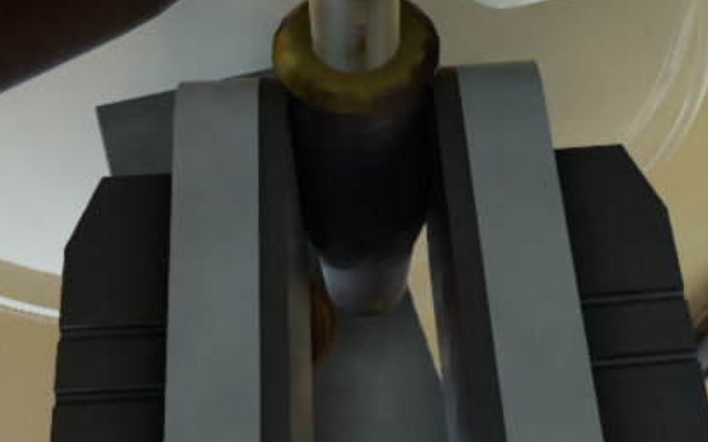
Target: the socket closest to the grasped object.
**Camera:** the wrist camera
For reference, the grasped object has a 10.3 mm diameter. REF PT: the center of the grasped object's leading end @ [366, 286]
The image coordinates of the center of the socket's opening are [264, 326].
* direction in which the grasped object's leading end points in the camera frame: [0.00, 0.53, 0.85]
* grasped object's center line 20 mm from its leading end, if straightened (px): [365, 135]
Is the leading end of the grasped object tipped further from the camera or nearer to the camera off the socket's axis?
nearer
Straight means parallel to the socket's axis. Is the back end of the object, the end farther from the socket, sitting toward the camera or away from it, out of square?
Away from it
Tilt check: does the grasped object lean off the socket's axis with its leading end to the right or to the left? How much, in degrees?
1 degree right
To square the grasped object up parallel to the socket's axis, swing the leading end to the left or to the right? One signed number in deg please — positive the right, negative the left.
-1
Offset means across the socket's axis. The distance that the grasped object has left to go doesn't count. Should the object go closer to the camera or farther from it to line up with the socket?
Farther
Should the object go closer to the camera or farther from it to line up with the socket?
Farther
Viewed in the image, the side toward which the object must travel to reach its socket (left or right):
Left
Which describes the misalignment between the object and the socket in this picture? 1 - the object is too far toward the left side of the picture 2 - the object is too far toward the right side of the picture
2
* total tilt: 2 degrees
